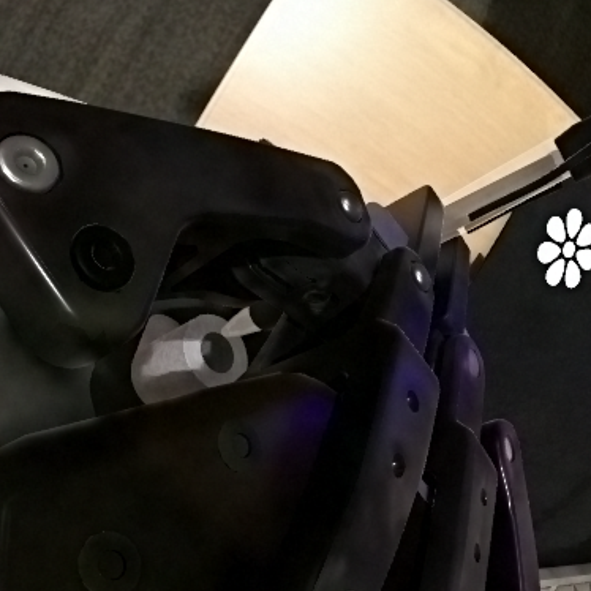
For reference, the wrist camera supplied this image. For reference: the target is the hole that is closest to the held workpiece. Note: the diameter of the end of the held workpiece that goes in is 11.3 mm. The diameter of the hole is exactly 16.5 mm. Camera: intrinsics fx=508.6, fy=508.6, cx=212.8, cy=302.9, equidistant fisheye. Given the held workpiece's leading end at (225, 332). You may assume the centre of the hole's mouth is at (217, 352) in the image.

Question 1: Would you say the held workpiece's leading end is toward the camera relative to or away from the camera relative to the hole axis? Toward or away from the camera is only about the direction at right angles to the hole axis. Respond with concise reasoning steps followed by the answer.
Leading end at (225, 332), hole at (217, 352)
Gap along the axis ≈ 22.9 mm
Pushed straight in, it lands at (184, 351)
Its miss has a component of 29.7 px toward the camera
Scale that way ≈ 1.96 px/mm
Offset = 29.7 / 1.96 = 15.2 mm
Answer: Toward
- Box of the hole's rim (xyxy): [200, 332, 233, 373]
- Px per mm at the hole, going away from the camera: 1.9
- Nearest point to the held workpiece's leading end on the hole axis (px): (258, 334)
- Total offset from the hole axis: 16.0 mm
